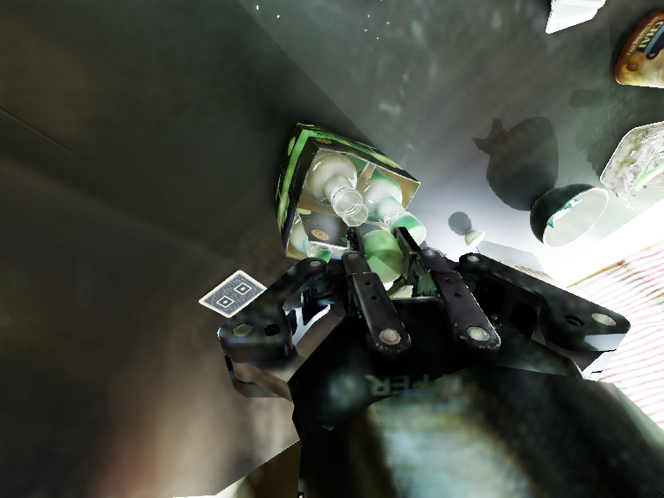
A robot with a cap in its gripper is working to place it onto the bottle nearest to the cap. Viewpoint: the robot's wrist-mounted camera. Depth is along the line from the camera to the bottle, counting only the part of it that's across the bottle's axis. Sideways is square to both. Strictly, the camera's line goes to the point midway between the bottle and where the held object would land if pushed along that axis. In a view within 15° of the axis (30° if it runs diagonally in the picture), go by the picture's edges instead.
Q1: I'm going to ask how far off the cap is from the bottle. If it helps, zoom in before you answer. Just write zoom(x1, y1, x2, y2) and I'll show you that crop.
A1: zoom(310, 170, 430, 290)
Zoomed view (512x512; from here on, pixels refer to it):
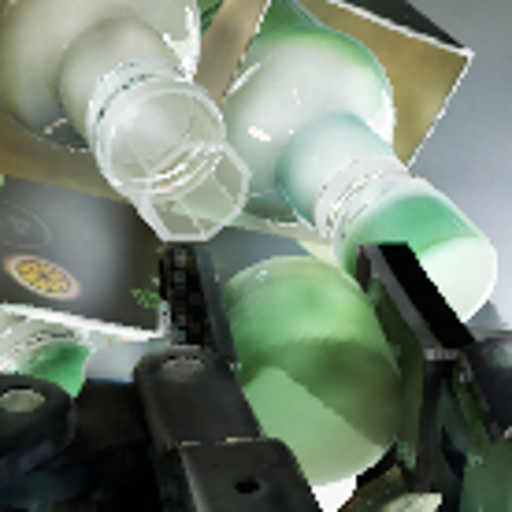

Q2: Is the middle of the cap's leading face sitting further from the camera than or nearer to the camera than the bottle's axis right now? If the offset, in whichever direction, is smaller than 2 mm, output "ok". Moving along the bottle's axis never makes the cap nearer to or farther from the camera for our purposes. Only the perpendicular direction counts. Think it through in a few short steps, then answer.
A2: Leading end at (286, 329), bottle at (195, 193)
Gap along the axis ≈ 37.8 mm
Pushed straight on, it lands at (200, 204)
Its miss has a component of 11.9 px further from the camera
Scale that way ≈ 4.63 px/mm
Offset = 11.9 / 4.63 = 2.6 mm
Final answer: further

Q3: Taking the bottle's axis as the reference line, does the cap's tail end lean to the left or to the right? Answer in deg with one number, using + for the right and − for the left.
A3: -9

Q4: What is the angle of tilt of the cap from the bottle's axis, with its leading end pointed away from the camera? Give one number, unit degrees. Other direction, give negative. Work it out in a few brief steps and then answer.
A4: Leading end at (286, 329)
20 mm back along its center line: (310, 406)
If it were straight, that would be at (344, 415)
The difference has a component of 22.2 px nearer to the camera
At about 4.96 px/mm, that's 22.2 / 4.96 = 4.5 mm
Its tail end leans asin(4.5 / 20) = 13° that way, so its leading end points further from the camera
Final answer: +13
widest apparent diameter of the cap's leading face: 170 px
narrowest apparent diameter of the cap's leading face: 141 px
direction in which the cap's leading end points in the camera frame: [-0.01, -0.52, 0.86]
